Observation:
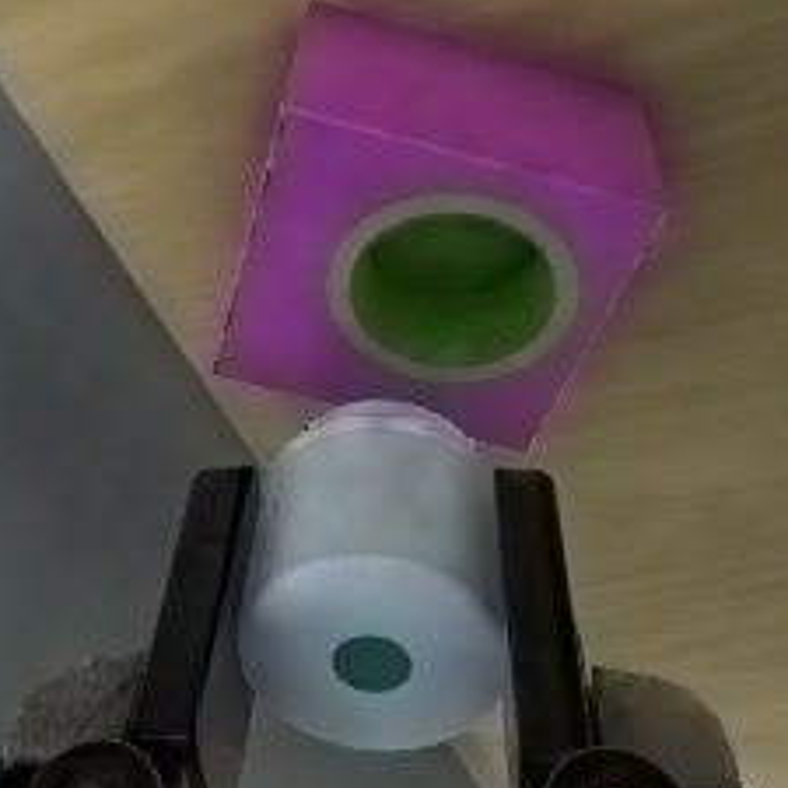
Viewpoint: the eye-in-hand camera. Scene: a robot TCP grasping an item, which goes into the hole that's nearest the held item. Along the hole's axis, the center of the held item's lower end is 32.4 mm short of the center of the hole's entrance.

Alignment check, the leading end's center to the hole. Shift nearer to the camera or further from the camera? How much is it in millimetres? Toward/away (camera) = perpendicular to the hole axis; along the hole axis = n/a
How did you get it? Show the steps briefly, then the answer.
Leading end at (385, 477), hole at (451, 294)
Gap along the axis ≈ 32.4 mm
Pushed straight in, it lands at (396, 308)
Its miss has a component of 16.8 px further from the camera
Scale that way ≈ 4.84 px/mm
Offset = 16.8 / 4.84 = 3.5 mm
Final answer: nearer, 3.5 mm
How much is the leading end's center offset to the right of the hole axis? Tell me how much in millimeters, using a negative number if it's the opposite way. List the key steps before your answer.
Leading end at (385, 477), hole at (451, 294)
Gap along the axis ≈ 32.4 mm
Pushed straight in, it lands at (396, 308)
Its miss has a component of 54.9 px to the left
Scale that way ≈ 6.53 px/mm
Offset = 54.9 / 6.53 = 8.4 mm
Final answer: -8.4
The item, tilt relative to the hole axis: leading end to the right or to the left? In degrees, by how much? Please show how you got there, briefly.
Leading end at (385, 477)
20 mm back along its center line: (376, 599)
If it were straight, that would be at (375, 618)
The difference has a component of 0.3 px to the right
At about 8.74 px/mm, that's 0.3 / 8.74 = 0.0 mm
Its rear end leans asin(0.0 / 20) = 0° that way
Final answer: 0°
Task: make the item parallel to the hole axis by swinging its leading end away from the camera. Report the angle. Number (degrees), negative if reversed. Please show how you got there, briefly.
If it were straight, the item would be seen about 52° from end-on
It's seen about 42° from end-on
Its rear end leans 52 - 42 = 10° nearer to the camera, so its leading end points further from the camera
Final answer: -10
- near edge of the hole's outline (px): (456, 212)
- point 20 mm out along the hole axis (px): (451, 392)
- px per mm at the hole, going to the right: 6.6
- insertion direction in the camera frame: [0.10, -0.59, 0.80]
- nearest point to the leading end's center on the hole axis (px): (450, 464)
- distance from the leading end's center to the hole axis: 9.1 mm
